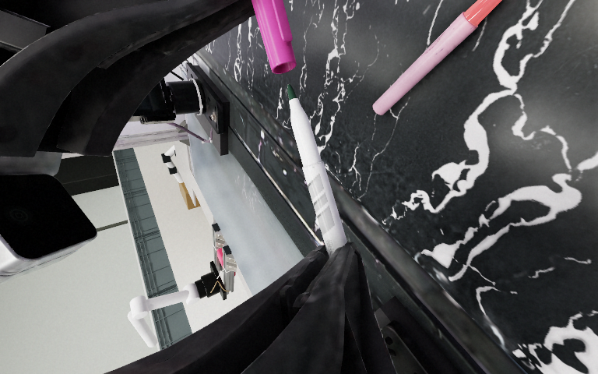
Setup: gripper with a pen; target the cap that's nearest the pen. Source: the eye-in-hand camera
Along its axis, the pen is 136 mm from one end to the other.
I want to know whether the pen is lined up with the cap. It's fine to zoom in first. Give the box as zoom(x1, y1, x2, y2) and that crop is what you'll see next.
zoom(230, 40, 350, 160)
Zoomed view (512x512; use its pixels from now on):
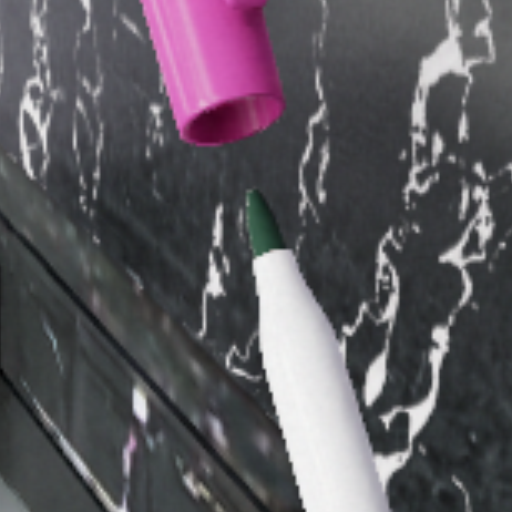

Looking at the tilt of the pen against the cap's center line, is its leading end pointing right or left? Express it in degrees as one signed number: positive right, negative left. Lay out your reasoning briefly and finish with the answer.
Leading end at (252, 189)
30 mm back along its center line: (337, 475)
If it were straight, that would be at (330, 476)
The difference has a component of 7.1 px right
At about 9.62 px/mm, that's 7.1 / 9.62 = 0.7 mm
Its tail end leans asin(0.7 / 30) = 1° that way, so its leading end points left
=> -1

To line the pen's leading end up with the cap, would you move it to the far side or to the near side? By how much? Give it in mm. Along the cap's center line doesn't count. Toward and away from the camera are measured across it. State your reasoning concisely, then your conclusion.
Leading end at (252, 189), cap at (233, 121)
Gap along the axis ≈ 5.7 mm
Pushed straight in, it lands at (237, 133)
Its miss has a component of 13.0 px to the far side
Scale that way ≈ 3.87 px/mm
Offset = 13.0 / 3.87 = 3.4 mm
=> 3.4 mm to the near side

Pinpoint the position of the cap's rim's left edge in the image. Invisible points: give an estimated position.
(187, 135)
